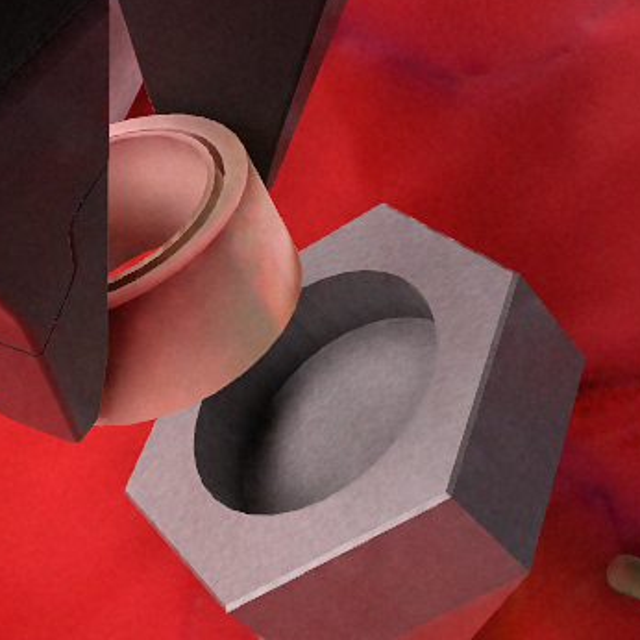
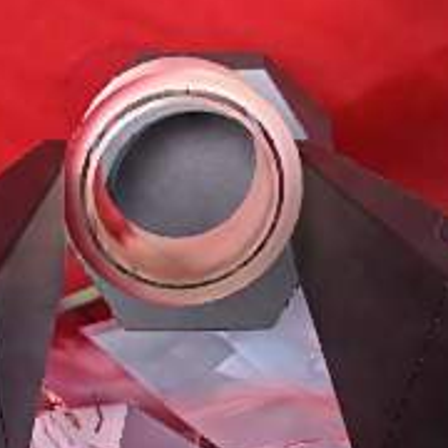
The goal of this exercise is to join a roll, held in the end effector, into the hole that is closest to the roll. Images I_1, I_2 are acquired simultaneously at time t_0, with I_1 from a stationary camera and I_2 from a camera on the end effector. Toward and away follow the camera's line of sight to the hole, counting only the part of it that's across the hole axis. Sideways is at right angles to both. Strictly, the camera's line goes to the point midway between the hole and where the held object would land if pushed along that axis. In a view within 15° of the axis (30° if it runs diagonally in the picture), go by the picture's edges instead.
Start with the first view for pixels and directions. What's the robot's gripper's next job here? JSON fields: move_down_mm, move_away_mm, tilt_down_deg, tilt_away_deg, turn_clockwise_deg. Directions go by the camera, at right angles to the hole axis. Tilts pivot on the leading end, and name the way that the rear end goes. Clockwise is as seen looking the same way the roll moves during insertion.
{"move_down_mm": -5.8, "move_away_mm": -7.5, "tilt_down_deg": 12, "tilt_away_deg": 6, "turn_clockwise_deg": 0}
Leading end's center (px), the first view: [165, 315]
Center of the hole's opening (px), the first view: [310, 386]
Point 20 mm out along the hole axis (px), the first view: [214, 296]
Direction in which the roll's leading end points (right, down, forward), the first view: [0.29, 0.67, 0.68]
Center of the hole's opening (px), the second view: [194, 204]
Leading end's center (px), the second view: [179, 162]
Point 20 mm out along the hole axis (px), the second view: [185, 217]
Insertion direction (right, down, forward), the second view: [0.17, 0.04, 0.98]
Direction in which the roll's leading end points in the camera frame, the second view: [0.04, -0.16, 0.99]
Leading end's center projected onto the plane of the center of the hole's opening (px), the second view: [187, 157]
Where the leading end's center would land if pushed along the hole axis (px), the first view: [253, 395]
